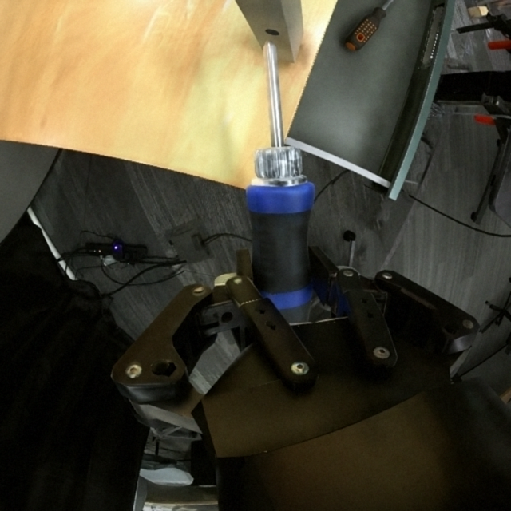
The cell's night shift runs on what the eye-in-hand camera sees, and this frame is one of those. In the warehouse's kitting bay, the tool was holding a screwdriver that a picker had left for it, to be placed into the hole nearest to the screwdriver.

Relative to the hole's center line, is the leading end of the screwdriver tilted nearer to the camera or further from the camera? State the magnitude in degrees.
further, 2°
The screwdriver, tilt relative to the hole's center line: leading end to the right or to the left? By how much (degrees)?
left, 19°
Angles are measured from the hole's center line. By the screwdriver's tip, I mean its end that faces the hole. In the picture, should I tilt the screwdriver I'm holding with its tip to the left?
No
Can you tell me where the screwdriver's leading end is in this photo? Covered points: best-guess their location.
(269, 41)
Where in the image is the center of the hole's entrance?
(272, 32)
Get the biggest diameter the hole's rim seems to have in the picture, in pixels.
15 px
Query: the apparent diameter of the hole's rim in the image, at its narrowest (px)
5 px
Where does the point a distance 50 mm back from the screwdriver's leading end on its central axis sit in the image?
(275, 133)
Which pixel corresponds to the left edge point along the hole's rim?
(265, 30)
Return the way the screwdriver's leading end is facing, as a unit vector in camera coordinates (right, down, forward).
[-0.07, -0.91, -0.42]
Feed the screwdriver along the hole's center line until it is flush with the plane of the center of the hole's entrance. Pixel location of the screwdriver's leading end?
(272, 30)
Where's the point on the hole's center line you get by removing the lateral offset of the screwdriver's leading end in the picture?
(268, 43)
